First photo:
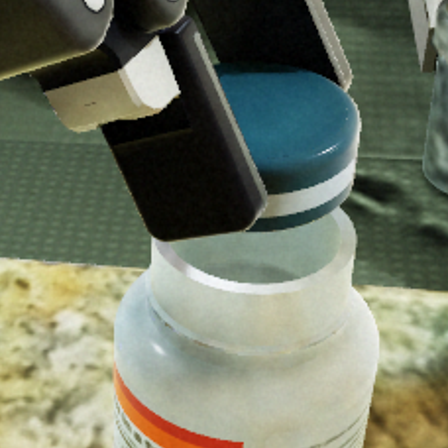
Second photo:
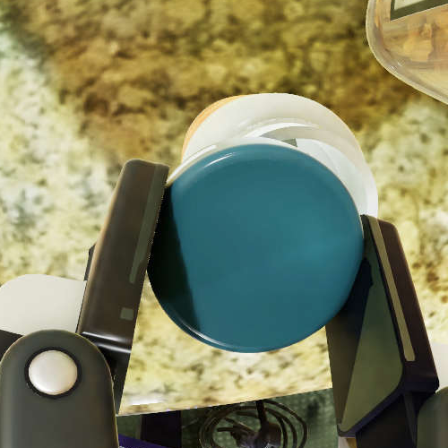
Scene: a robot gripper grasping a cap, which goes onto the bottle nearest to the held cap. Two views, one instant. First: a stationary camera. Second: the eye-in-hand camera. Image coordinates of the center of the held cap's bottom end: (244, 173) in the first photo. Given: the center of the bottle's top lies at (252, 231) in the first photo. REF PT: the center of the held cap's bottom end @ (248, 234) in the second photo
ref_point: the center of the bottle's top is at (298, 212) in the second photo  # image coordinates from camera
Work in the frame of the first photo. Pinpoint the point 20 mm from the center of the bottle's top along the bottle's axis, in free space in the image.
(260, 137)
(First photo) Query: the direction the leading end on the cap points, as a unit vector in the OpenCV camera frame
[0.10, 0.80, 0.60]
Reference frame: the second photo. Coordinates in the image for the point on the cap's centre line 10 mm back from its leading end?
(256, 251)
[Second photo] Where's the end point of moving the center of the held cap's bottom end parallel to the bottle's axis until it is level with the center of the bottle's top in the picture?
(245, 228)
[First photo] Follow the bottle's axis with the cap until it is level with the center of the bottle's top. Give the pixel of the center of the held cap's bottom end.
(243, 195)
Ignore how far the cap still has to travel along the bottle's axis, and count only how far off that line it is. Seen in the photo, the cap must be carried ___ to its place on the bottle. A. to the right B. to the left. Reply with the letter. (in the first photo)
A
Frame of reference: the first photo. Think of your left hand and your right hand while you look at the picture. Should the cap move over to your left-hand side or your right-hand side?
It should move over to the right-hand side.
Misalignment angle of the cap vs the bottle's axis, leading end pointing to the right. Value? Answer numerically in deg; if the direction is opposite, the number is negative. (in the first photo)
1
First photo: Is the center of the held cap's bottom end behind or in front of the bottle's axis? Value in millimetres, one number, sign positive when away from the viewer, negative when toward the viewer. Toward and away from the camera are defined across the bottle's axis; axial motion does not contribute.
11.3
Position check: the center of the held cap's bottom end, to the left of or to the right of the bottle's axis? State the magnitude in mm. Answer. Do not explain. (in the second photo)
11.2 mm left
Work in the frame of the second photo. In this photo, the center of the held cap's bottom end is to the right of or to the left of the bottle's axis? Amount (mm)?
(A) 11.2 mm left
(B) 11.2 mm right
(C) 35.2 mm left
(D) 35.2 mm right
A
